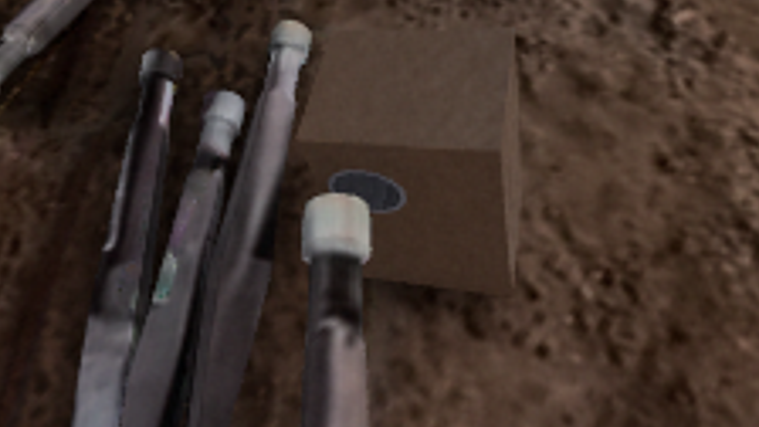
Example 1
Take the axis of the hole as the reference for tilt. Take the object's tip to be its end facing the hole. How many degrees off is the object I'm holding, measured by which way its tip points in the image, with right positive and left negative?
-12.1°

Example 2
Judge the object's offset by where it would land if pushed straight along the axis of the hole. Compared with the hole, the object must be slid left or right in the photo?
Right

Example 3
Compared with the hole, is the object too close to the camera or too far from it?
Too close

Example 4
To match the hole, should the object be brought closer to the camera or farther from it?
Farther

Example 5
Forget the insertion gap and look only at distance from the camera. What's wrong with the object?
Too close to the camera.

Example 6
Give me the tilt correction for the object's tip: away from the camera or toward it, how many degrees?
Toward the camera, 7.0°

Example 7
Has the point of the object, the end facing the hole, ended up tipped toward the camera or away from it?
Away from it
